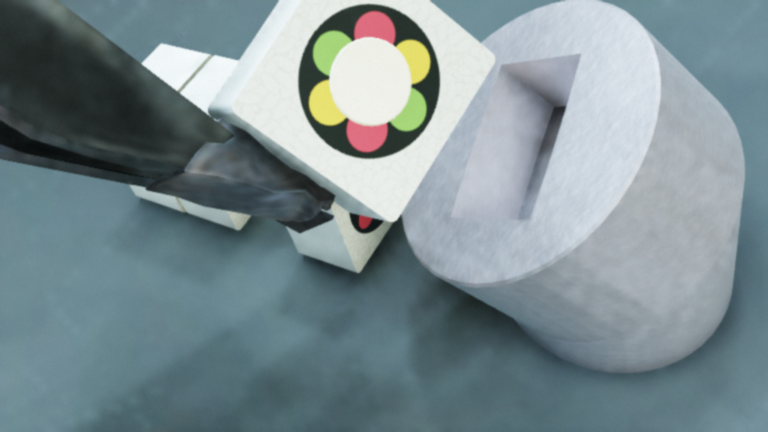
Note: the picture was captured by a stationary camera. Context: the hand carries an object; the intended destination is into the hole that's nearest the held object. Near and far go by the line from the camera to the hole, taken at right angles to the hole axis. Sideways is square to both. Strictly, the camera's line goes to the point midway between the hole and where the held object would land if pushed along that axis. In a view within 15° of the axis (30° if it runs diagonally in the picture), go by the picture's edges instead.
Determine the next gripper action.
Tilt the object's tail end 2.4° down in the image and 15.7° closer to the camera, pivoting on its leading end. Roll it 11.3° counterclockwise, as seen from its tail end. Shift the object 11.8 mm up in the image and 17.0 mm farther from the camera. Then guide it straight in.

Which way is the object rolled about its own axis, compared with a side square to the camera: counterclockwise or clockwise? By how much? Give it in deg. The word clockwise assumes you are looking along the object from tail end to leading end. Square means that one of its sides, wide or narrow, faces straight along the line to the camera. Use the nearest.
counterclockwise, 14.3°

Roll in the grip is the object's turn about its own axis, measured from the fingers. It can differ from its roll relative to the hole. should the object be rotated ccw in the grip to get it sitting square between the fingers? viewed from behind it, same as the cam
yes

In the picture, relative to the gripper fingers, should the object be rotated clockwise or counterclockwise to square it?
It should be rotated counterclockwise.
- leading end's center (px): (423, 139)
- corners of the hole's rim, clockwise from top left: (500, 64), (583, 53), (531, 220), (449, 217)
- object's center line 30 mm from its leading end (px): (303, 49)
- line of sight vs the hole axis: 49.6°
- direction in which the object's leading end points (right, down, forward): [0.76, 0.54, 0.36]
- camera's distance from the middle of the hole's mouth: 21.7 cm
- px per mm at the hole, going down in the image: 4.3
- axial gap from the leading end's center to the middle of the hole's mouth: 33.4 mm
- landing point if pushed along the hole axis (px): (524, 208)
